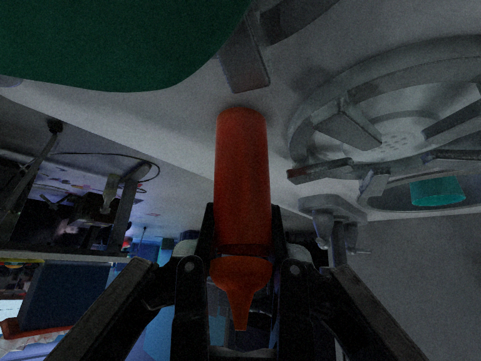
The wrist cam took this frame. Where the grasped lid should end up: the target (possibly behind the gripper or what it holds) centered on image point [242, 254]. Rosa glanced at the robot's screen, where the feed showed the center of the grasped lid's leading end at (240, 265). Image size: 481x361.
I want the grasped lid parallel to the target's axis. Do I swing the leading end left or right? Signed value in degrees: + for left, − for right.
-1

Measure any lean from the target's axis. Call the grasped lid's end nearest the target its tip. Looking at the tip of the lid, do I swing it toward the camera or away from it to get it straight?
Toward

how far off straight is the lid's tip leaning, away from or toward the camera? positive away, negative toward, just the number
+16°

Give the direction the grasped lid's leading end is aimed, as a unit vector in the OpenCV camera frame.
[0.05, -0.80, 0.60]

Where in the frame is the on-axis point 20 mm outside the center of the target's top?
(240, 295)

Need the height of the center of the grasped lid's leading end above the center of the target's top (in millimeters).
5.4 mm

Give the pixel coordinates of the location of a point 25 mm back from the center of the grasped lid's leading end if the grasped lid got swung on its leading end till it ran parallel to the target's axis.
(237, 318)

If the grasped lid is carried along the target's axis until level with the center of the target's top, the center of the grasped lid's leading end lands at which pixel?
(241, 254)

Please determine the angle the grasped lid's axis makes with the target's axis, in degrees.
16°
